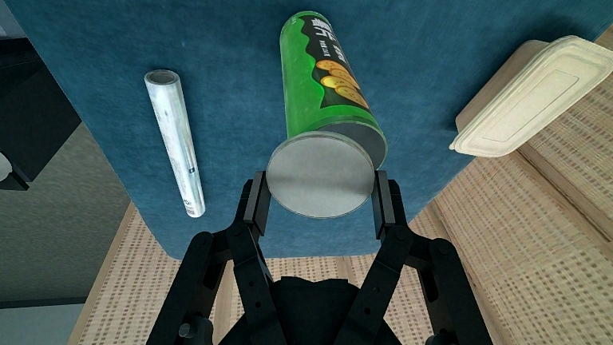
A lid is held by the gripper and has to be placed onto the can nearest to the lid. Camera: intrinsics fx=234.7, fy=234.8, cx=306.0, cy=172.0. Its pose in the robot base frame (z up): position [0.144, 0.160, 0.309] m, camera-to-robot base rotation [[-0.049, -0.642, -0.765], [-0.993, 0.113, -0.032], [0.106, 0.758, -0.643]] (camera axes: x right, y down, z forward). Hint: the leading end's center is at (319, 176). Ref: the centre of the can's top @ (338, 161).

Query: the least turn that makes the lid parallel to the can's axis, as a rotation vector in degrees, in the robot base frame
[10, -11, 0]
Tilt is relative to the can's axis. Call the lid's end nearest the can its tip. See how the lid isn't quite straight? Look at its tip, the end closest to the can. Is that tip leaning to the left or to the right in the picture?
Right
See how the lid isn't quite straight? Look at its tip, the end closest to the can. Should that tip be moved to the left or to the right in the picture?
Left
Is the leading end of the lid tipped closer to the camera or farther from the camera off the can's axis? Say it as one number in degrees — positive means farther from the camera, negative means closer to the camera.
12.5
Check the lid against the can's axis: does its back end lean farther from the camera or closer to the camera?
Closer
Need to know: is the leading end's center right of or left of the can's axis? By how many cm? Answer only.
Left, 1.4 cm
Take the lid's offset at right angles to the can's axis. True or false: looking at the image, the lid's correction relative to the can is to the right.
True
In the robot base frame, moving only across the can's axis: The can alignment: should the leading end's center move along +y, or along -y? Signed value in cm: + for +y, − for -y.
-1.4
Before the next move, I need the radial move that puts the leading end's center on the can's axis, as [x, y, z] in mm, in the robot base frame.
[3.0, -14.1, 0.0]
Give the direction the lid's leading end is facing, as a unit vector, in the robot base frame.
[-0.19, -0.18, -0.97]
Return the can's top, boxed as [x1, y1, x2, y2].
[288, 120, 387, 190]
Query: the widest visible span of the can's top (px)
101 px
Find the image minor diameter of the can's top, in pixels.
66 px
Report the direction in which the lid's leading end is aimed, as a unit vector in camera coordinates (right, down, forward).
[0.08, -0.63, 0.77]
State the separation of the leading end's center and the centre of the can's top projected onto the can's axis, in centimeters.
0.9 cm
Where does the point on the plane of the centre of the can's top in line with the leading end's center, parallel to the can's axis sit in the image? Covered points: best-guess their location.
(317, 166)
